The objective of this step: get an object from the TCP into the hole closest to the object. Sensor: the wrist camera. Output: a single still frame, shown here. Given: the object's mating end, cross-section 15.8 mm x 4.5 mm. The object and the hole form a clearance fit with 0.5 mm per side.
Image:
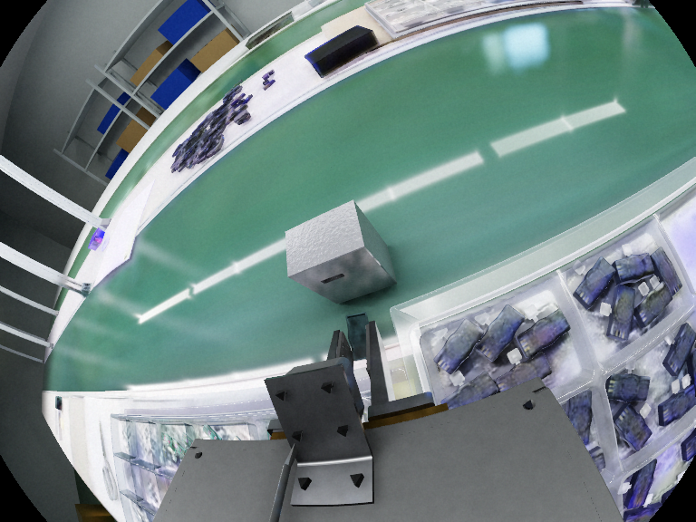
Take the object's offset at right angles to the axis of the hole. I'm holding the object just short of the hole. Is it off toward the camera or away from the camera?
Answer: It's off away from the camera.
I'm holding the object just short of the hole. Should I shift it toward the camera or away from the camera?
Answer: I should shift it toward the camera.
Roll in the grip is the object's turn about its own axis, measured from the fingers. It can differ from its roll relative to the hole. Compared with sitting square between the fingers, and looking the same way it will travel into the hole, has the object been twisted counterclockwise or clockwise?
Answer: clockwise
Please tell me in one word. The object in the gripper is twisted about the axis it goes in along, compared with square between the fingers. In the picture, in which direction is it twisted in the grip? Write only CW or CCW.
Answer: CW
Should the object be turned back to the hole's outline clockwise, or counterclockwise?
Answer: counterclockwise
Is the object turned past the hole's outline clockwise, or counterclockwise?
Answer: clockwise
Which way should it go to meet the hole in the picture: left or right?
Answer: Left
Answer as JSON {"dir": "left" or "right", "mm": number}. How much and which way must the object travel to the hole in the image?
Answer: {"dir": "left", "mm": 11.6}
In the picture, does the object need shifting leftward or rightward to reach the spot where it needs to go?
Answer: It needs shifting leftward.
